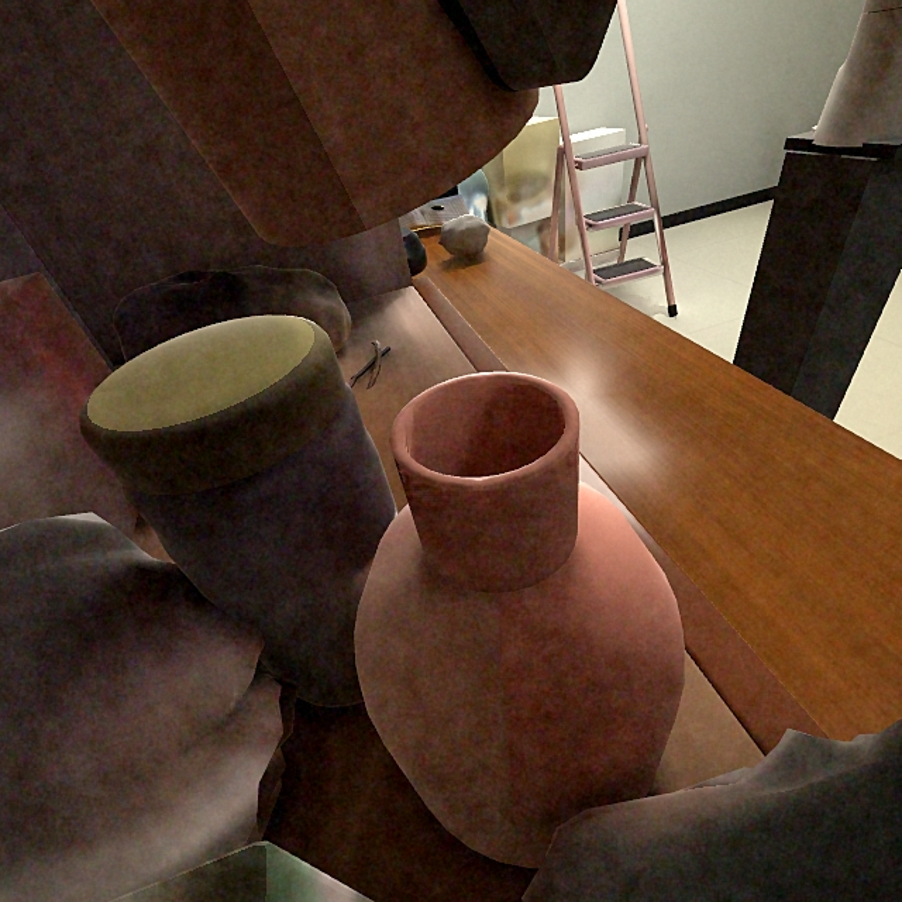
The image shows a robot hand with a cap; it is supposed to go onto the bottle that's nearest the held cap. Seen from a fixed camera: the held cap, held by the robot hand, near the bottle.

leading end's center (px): [386, 151]
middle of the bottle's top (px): [482, 421]
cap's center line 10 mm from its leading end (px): [339, 39]
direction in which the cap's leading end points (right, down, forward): [0.34, 0.57, 0.75]
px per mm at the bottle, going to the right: 6.4
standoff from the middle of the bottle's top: 37 mm
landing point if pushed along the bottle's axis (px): [443, 421]
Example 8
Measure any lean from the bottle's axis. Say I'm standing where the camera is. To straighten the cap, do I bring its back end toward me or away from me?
Away
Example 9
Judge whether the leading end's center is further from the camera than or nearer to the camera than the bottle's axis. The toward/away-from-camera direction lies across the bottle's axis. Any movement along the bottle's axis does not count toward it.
further
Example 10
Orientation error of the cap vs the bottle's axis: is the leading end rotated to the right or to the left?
right
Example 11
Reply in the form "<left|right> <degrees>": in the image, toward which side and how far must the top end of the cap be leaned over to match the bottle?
right 12
